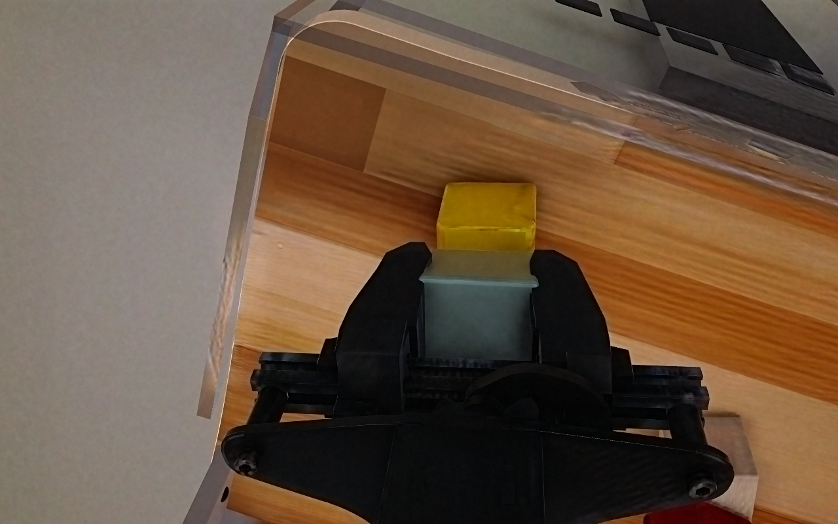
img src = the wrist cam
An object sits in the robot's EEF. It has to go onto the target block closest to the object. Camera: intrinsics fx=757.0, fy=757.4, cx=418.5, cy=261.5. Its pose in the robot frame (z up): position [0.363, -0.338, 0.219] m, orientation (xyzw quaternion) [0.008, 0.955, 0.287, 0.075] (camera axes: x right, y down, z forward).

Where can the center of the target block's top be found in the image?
(485, 269)
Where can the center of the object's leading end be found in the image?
(482, 299)
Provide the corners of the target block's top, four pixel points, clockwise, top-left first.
(436, 226), (533, 228), (531, 311), (441, 307)
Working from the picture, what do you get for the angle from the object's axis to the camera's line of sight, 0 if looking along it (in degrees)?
18°
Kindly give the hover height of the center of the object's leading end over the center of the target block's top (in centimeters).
1.48 cm
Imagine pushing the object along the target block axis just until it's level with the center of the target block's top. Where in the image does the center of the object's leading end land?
(486, 270)
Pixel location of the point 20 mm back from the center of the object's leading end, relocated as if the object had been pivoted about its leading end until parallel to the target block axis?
(477, 344)
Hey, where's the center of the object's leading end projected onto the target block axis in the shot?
(482, 298)
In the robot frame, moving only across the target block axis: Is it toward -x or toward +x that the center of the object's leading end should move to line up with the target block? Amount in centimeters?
+x, 0.02 cm
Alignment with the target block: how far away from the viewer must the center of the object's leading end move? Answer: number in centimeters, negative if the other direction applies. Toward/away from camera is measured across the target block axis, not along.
-0.01
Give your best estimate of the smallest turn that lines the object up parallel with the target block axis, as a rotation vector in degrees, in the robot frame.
[-18, 1, 0]
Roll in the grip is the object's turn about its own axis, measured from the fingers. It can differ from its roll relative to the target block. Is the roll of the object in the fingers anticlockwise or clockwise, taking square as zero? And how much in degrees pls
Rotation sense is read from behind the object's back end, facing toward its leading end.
Clockwise, 1°
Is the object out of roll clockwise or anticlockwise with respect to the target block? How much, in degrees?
Clockwise, 1°
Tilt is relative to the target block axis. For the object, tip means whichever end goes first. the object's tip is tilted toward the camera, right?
no
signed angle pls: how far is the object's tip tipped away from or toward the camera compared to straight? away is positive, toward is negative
+18°
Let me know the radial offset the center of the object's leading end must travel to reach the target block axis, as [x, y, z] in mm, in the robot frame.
[0.2, -0.2, 0.0]
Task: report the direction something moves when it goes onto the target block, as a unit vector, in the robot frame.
[0.00, 0.00, -1.00]
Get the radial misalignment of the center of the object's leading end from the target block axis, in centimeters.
0.03 cm
